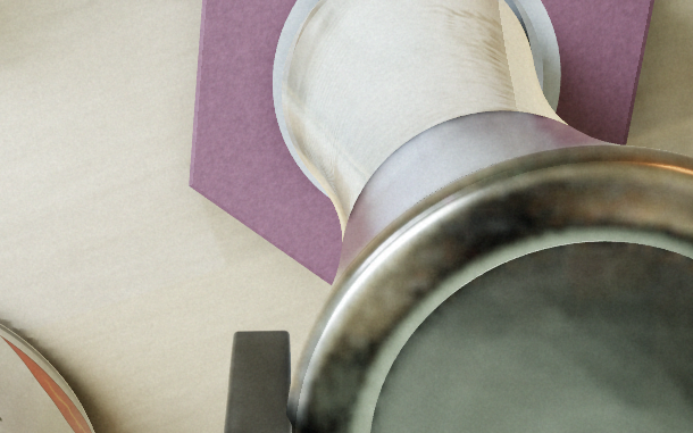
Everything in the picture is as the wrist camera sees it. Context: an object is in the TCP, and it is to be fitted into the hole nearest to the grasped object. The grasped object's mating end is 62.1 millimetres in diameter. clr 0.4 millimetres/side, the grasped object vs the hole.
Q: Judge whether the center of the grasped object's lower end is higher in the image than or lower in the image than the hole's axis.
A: lower

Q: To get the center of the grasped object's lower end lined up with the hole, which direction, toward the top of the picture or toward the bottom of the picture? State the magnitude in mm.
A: 1.2 mm up

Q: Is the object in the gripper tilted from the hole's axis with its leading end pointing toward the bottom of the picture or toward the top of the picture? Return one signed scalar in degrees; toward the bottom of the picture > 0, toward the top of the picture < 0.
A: -3

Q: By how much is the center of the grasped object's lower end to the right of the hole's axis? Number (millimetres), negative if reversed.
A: -2.2

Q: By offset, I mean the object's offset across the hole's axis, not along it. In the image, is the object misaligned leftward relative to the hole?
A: Yes

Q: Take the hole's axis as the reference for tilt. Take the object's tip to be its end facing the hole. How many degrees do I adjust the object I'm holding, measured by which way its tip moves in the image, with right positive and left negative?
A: 2°

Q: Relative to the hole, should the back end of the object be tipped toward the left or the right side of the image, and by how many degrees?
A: Toward the left side, 2 degrees

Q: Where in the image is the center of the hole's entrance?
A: [415, 84]

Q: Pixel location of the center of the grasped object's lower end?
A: [407, 91]

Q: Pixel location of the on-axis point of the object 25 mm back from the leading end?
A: [418, 114]

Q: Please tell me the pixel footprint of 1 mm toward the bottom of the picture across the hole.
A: 4.1

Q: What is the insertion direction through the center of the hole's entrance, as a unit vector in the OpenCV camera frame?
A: [0.04, -0.35, 0.93]

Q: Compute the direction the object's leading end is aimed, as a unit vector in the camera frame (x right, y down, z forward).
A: [0.00, -0.40, 0.92]

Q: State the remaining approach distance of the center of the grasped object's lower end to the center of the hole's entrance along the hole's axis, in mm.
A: Unclear from nearly end-on: about 0 to 17 mm. A side view would settle it.

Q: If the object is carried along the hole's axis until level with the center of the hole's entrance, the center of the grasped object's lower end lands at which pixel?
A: [406, 89]

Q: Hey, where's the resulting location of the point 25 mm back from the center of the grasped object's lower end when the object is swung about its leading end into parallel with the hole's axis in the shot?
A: [414, 108]
